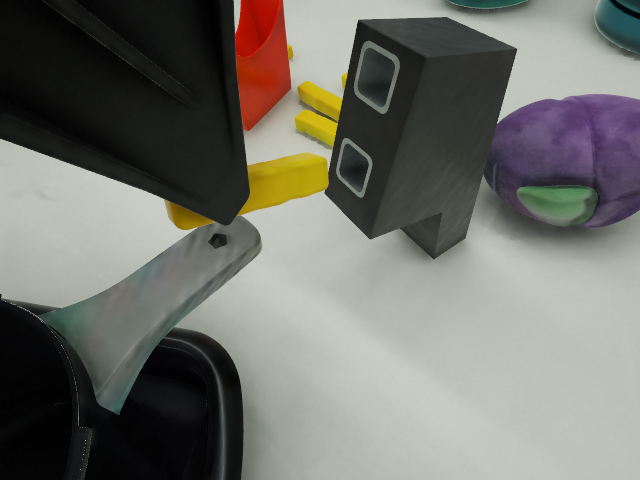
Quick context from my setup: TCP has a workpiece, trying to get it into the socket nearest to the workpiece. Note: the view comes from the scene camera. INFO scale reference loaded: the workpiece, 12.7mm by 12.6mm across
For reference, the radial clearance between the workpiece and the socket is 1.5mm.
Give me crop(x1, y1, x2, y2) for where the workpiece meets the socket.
crop(250, 40, 450, 240)
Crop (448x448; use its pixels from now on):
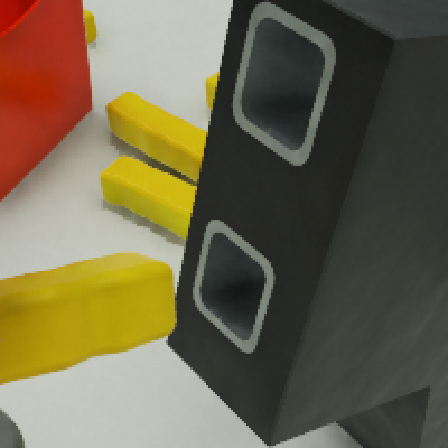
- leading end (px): (160, 291)
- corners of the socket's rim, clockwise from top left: (213, 225), (268, 271), (248, 347), (197, 299)
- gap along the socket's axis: 20.1 mm

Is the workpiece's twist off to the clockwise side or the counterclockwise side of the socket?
counterclockwise

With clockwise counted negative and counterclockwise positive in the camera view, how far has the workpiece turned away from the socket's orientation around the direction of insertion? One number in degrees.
+20.7°

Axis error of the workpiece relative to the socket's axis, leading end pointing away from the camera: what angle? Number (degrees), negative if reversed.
-0.4

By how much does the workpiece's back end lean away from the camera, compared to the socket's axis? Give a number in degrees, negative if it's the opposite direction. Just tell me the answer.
0.4

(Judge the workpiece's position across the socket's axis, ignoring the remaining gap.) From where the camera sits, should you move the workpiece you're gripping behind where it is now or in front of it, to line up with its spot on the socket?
Behind

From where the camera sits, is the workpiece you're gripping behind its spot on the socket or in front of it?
In front
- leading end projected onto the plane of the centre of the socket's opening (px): (259, 266)
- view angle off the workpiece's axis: 57.8 deg
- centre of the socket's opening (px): (231, 286)
